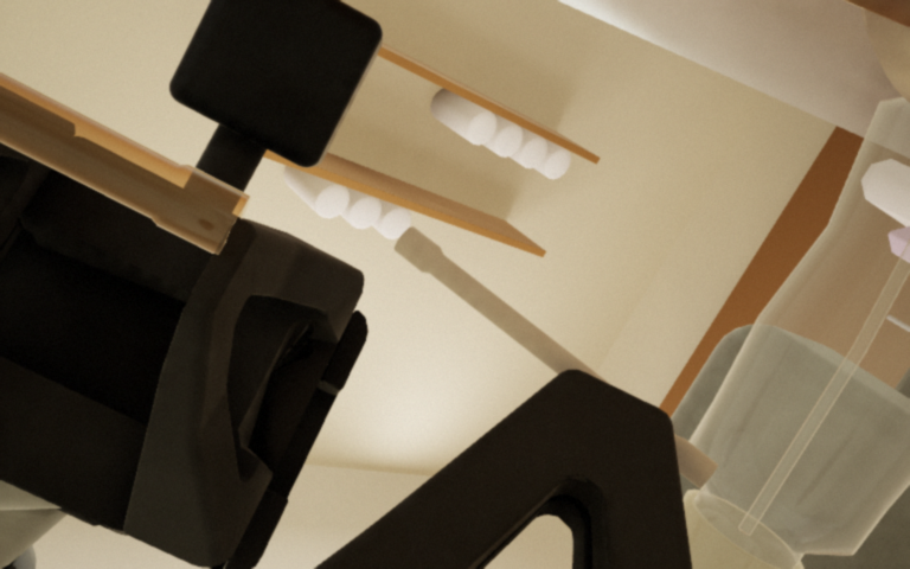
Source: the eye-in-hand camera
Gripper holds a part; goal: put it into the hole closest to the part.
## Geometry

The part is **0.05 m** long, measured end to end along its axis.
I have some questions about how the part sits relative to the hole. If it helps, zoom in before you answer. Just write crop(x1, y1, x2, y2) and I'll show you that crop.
crop(100, 0, 600, 500)
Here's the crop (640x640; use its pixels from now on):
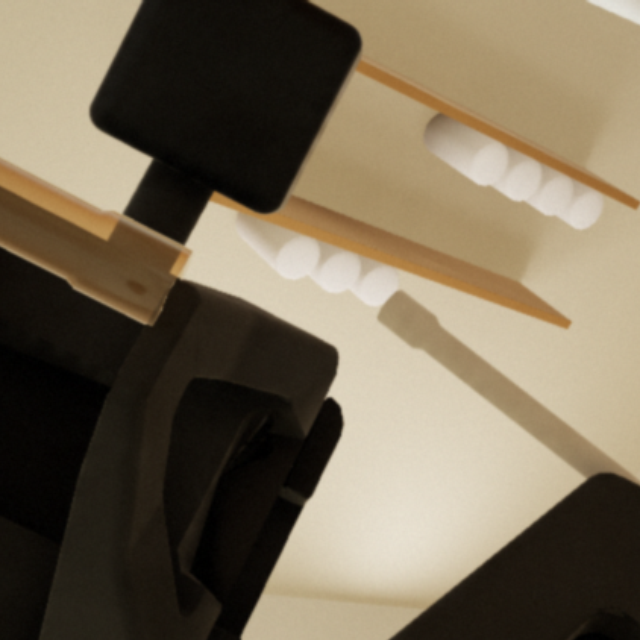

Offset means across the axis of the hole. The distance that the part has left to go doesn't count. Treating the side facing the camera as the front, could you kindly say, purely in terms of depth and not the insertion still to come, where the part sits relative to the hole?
In front of it

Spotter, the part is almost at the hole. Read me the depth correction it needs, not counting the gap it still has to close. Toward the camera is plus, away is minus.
-2.0 mm

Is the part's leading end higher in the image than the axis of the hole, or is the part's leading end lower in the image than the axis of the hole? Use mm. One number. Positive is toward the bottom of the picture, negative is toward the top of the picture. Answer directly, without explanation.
-8.0

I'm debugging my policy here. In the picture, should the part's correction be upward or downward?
Downward

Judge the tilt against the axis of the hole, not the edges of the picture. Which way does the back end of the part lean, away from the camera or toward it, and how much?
Toward the camera, 19 degrees.

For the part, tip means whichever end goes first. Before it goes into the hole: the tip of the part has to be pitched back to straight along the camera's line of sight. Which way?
Toward the lens

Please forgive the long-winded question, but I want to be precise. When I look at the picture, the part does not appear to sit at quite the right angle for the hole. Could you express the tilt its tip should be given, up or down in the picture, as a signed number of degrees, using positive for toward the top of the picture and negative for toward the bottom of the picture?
-13°
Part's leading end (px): [388, 304]
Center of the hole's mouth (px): [171, 289]
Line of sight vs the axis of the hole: 83 degrees
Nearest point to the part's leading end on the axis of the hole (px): [356, 372]
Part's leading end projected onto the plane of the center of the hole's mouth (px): [200, 218]
